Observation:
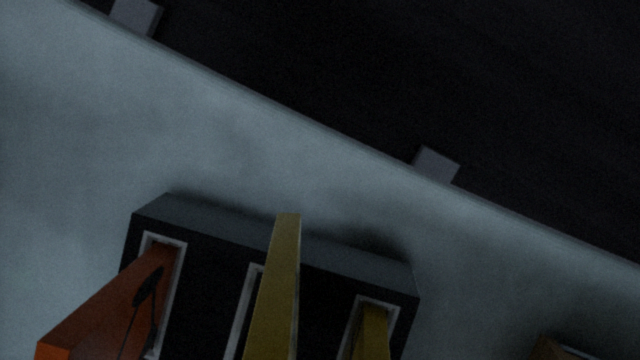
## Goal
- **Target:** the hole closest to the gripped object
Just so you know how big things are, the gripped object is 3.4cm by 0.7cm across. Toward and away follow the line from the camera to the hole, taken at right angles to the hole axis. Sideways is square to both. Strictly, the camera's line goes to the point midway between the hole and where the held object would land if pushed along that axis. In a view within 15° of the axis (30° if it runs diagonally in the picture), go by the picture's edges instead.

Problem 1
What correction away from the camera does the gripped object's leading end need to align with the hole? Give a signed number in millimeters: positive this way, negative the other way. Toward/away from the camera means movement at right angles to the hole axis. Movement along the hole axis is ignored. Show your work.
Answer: Leading end at (288, 267), hole at (254, 328)
Gap along the axis ≈ 2.0 mm
Pushed straight in, it lands at (288, 264)
Its miss has a component of 72.0 px towards the camera
Scale that way ≈ 3.04 px/mm
Offset = 72.0 / 3.04 = 23.7 mm
So: 23.7
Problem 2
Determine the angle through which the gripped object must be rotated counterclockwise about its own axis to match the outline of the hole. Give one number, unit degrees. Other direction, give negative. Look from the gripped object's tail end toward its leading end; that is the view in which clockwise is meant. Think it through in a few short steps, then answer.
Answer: Across its leading end, its midline runs from (276, 266) to (299, 267)
Matched to the hole, that would run from (276, 264) to (299, 270)
So it's rolled about 14° counterclockwise
So: -14
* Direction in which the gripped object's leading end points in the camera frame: [-0.01, -0.20, 0.98]
